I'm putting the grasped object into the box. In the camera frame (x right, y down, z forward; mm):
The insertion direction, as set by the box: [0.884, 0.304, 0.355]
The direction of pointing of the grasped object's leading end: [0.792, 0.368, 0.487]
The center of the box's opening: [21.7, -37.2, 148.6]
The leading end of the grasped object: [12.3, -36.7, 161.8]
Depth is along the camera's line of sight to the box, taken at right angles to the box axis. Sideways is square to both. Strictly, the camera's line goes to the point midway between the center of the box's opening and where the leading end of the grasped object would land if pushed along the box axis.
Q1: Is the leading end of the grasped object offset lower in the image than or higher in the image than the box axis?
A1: lower
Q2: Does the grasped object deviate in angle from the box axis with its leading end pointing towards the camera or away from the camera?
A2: away
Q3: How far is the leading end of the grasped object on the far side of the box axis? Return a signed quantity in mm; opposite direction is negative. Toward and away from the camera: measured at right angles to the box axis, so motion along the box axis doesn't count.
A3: 14.0
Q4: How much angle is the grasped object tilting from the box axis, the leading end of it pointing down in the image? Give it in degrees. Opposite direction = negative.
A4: 7
